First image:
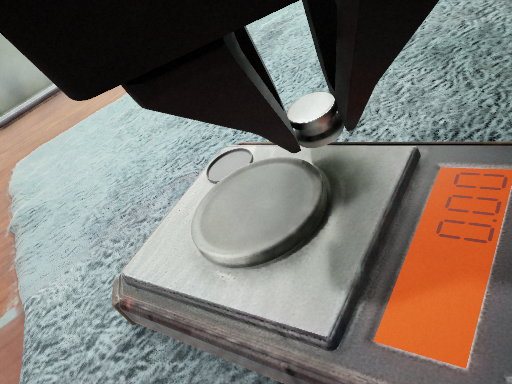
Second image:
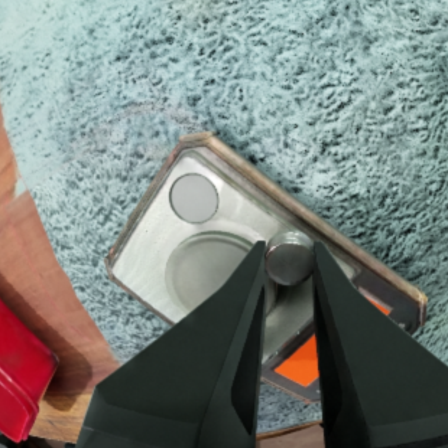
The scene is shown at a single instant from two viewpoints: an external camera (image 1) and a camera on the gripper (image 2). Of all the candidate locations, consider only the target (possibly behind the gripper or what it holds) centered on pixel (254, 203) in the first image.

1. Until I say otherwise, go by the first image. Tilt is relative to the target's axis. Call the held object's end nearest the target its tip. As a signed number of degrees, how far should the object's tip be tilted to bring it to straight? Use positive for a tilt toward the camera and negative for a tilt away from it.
+3°
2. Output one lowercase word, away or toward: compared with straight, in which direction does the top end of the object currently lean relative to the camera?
toward
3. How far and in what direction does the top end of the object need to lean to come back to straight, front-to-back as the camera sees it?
3° away from the camera
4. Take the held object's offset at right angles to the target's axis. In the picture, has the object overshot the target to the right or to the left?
It has overshot to the right.
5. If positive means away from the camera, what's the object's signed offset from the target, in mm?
+16 mm
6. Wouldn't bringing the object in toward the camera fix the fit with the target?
Yes
